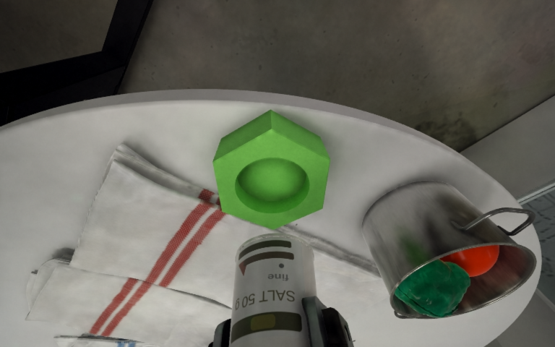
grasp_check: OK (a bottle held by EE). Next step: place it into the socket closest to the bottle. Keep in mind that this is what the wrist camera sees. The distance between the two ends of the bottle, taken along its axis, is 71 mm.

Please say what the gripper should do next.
Move the bottle 26.9 mm nearer to the camera. Then push it straight in.
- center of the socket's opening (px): (272, 188)
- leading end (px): (274, 257)
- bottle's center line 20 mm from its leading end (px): (275, 290)
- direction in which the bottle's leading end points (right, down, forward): [-0.03, -0.57, 0.82]
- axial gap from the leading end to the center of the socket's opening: 32.1 mm
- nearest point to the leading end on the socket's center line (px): (274, 226)
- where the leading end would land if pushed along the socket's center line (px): (273, 217)
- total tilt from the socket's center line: 1 degree
